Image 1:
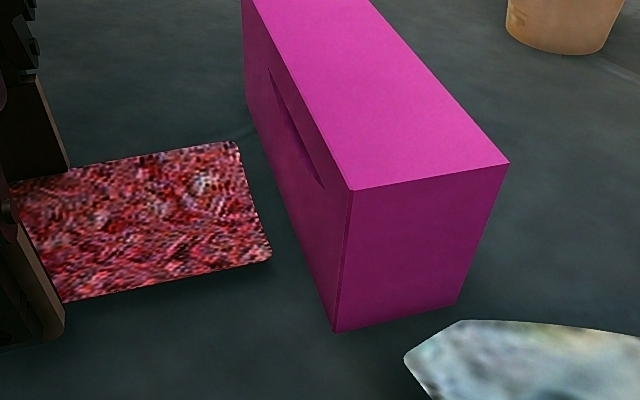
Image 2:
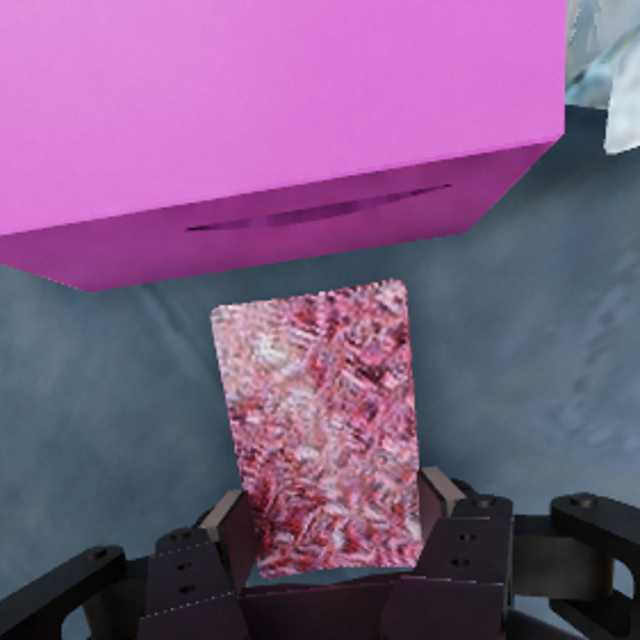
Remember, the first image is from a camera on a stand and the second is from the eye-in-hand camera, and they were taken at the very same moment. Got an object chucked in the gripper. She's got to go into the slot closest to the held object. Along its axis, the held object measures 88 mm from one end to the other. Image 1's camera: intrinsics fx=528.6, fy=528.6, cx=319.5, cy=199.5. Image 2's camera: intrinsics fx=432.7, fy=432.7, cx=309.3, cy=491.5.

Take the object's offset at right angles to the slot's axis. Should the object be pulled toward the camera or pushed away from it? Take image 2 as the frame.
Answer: pulled
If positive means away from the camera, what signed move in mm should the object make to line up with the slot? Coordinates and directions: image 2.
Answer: -27.6 mm
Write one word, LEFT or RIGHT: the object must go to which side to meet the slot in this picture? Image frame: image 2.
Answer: RIGHT
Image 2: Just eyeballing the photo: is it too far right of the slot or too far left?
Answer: It's too far left.
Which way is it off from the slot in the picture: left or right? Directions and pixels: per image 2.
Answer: Left
